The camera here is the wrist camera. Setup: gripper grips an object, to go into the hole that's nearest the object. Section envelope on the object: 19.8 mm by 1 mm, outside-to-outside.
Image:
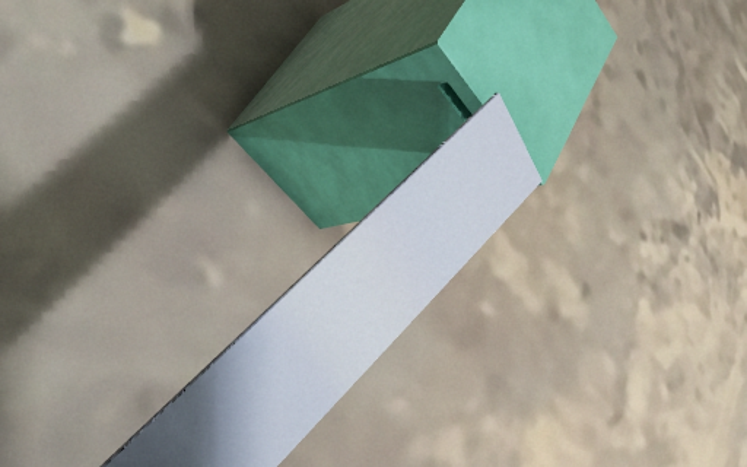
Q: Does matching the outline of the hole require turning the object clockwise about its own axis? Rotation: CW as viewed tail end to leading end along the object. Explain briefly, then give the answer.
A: Across its leading end, its midline runs from (497, 93) to (540, 180)
Matched to the hole, that would run from (494, 93) to (542, 180)
So it's rolled about 4° clockwise
=> no
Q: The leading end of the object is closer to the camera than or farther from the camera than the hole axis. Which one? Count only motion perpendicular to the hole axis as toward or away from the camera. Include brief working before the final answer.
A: Leading end at (519, 138), hole at (473, 124)
Gap along the axis ≈ 4.2 mm
Pushed straight in, it lands at (527, 123)
Its miss has a component of 27.6 px closer to the camera
Scale that way ≈ 3.53 px/mm
Offset = 27.6 / 3.53 = 7.8 mm
=> closer
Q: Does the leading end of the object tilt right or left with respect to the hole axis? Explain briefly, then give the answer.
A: Leading end at (519, 138)
50 mm back along its center line: (338, 321)
If it were straight, that would be at (400, 358)
The difference has a component of 72.9 px left
At about 6.48 px/mm, that's 72.9 / 6.48 = 11.2 mm
Its tail end leans asin(11.2 / 50) = 13° that way, so its leading end points right
=> right
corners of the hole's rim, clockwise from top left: (436, 85), (447, 81), (508, 162), (497, 165)
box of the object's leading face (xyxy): [495, 93, 542, 180]
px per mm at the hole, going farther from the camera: 3.4
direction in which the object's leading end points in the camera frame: [0.65, -0.63, 0.43]
